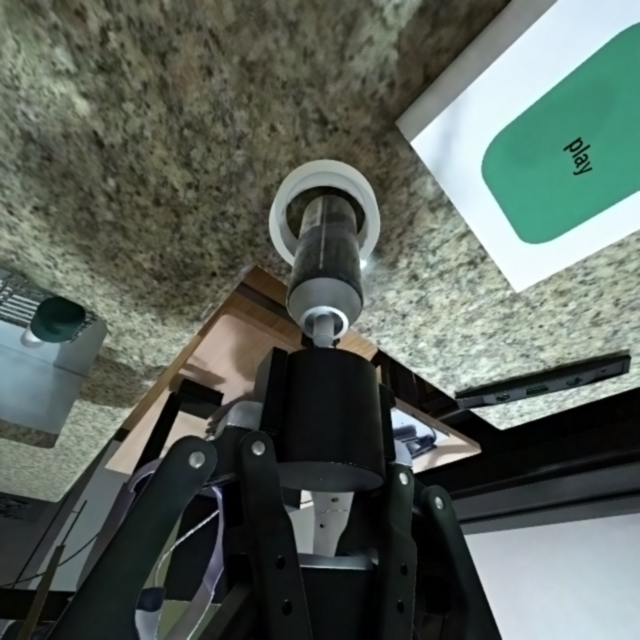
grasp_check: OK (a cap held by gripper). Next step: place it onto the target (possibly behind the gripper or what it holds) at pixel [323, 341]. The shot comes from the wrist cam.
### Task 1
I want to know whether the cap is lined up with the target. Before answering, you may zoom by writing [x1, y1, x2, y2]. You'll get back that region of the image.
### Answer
[250, 290, 440, 480]
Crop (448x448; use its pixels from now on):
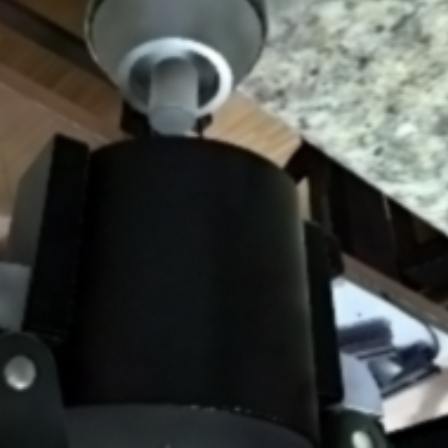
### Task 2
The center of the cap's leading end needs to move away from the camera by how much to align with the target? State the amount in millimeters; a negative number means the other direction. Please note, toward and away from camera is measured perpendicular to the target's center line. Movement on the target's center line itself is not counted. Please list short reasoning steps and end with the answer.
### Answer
Leading end at (179,204), target at (172,122)
Gap along the axis ≈ 25.9 mm
Pushed straight on, it lands at (182,115)
Its miss has a component of 7.3 px nearer to the camera
Scale that way ≈ 2.77 px/mm
Offset = 7.3 / 2.77 = 2.6 mm
=> 2.6
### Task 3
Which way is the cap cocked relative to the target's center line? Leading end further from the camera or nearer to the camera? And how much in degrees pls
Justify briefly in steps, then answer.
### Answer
If it were straight, the cap would be seen about 55° from end-on
It's seen about 60° from end-on
Its rear end leans 60 - 55 = 5° further from the camera, so its leading end points nearer to the camera
=> 5 deg nearer
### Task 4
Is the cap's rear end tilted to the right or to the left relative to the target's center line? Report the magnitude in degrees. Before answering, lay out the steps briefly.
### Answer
Leading end at (179,204)
30 mm back along its center line: (171,347)
If it were straight, that would be at (173,341)
The difference has a component of 2.0 px to the left
At about 5.45 px/mm, that's 2.0 / 5.45 = 0.4 mm
Its rear end leans asin(0.4 / 30) = 1° that way, so its leading end points to the right
=> 1 deg left
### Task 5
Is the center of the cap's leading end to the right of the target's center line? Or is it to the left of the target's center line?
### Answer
Right
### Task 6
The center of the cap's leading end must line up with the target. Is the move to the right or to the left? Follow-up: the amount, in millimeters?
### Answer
2.4 mm left
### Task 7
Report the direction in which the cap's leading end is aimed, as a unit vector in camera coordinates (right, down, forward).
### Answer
[0.06, -0.75, 0.66]
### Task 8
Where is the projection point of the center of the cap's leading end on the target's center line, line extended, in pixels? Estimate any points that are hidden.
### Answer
(167,211)
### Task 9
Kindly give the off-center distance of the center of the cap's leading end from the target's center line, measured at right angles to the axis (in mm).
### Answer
3.6
